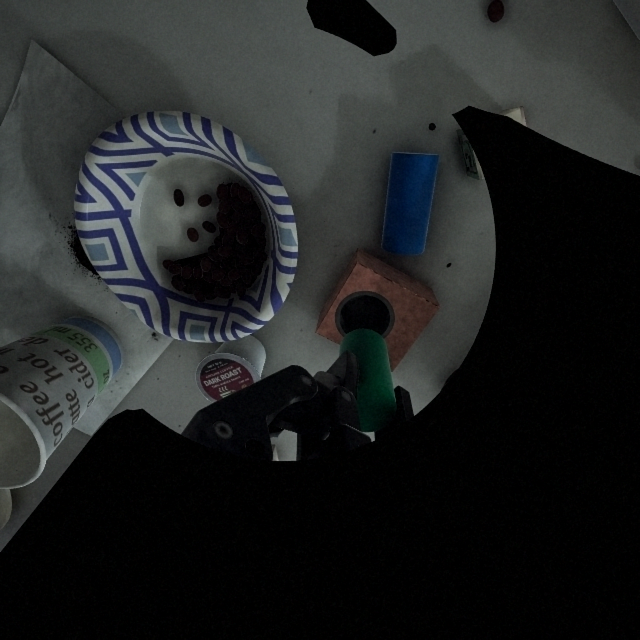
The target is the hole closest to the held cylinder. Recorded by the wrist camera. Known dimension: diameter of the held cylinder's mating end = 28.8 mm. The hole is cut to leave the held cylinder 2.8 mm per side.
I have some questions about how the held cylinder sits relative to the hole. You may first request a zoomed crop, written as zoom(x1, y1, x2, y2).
zoom(260, 250, 450, 440)
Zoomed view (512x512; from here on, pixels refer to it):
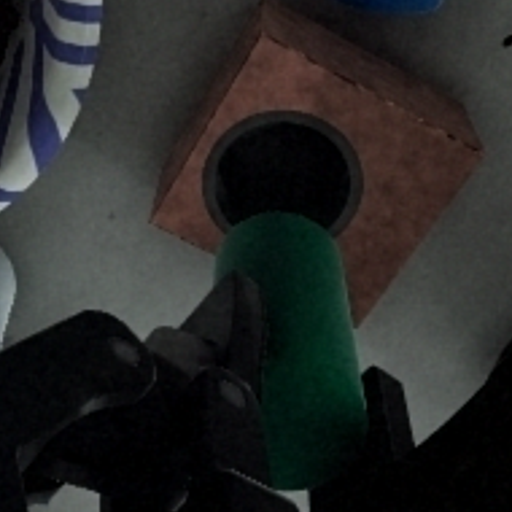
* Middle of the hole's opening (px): [281, 185]
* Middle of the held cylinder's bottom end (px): [277, 268]
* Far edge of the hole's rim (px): [282, 245]
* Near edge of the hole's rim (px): [281, 122]
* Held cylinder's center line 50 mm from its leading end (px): [282, 395]
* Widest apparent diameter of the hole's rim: 136 px
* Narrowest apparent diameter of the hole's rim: 123 px
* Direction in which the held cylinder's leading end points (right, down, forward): [0.08, -0.40, 0.91]
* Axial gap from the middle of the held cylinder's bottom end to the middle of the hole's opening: 33.3 mm
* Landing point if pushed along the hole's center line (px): [277, 204]
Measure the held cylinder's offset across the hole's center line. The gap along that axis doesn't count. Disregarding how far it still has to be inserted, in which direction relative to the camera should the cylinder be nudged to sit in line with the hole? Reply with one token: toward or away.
toward
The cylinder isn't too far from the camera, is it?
Yes, it is.
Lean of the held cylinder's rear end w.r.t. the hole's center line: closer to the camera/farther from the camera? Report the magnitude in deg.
Closer, 1°
